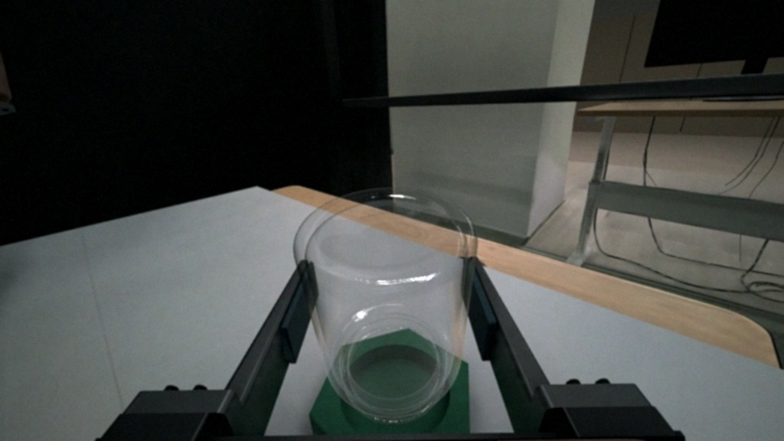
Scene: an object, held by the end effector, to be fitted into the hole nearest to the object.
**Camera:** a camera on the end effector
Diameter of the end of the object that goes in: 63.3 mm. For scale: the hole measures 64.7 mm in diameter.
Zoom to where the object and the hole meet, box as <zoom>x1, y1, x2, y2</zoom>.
<zoom>170, 51, 560, 441</zoom>
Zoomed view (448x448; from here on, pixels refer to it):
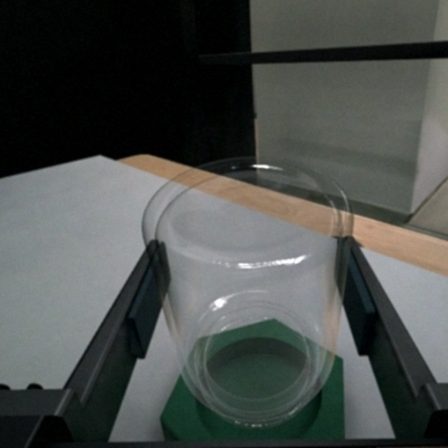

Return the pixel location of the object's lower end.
[257, 364]

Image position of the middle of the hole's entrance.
[258, 385]

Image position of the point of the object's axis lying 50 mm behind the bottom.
[253, 298]

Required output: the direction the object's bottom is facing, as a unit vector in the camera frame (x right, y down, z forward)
[0.04, 0.85, 0.53]

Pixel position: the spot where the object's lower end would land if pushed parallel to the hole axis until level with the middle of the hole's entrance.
[258, 376]

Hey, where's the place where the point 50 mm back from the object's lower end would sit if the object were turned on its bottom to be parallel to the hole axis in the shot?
[252, 285]

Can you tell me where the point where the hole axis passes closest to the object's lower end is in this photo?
[257, 372]

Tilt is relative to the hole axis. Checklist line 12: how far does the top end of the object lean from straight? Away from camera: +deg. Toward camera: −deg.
-9°

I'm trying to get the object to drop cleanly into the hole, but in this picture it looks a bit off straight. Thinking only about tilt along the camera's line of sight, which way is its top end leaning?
Toward the camera

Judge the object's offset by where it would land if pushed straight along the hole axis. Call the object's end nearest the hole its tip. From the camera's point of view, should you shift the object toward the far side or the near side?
The near side

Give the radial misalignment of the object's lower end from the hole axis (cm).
0.5 cm
